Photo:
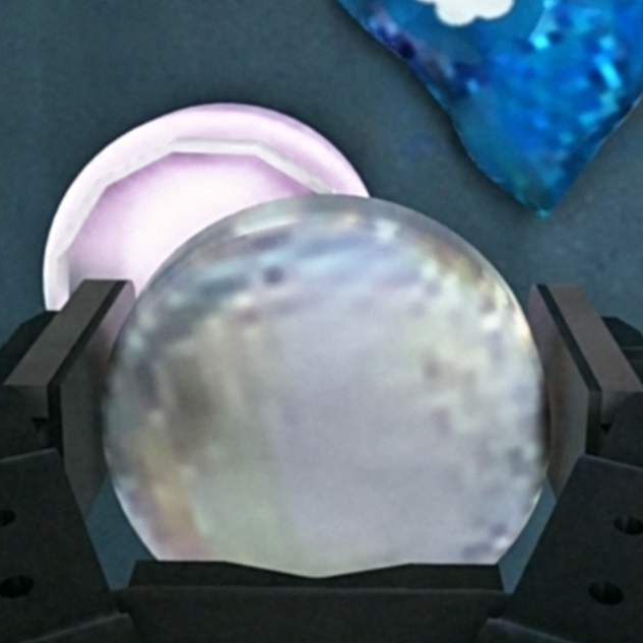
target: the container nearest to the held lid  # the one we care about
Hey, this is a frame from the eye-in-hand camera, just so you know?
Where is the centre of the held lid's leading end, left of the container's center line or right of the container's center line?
right
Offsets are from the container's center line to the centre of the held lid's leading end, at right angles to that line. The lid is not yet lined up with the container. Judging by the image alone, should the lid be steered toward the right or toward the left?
Toward the left
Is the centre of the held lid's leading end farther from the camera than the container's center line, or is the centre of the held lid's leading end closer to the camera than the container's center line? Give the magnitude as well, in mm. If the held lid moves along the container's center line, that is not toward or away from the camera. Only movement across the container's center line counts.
farther, 3.0 mm
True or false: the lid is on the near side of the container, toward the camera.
False
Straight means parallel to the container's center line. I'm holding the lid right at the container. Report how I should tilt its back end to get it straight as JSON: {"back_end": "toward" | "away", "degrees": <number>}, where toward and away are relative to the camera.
{"back_end": "toward", "degrees": 6}
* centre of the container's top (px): (209, 304)
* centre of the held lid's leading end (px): (327, 399)
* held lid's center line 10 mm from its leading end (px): (326, 436)
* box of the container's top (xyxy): [46, 143, 370, 457]
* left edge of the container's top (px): (45, 278)
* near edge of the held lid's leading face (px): (365, 194)
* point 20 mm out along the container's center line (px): (194, 344)
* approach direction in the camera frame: [-0.03, -0.12, 0.99]
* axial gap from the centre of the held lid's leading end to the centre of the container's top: 25.1 mm
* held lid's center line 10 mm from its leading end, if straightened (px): (328, 428)
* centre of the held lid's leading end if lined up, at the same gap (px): (189, 356)
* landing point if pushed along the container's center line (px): (326, 340)
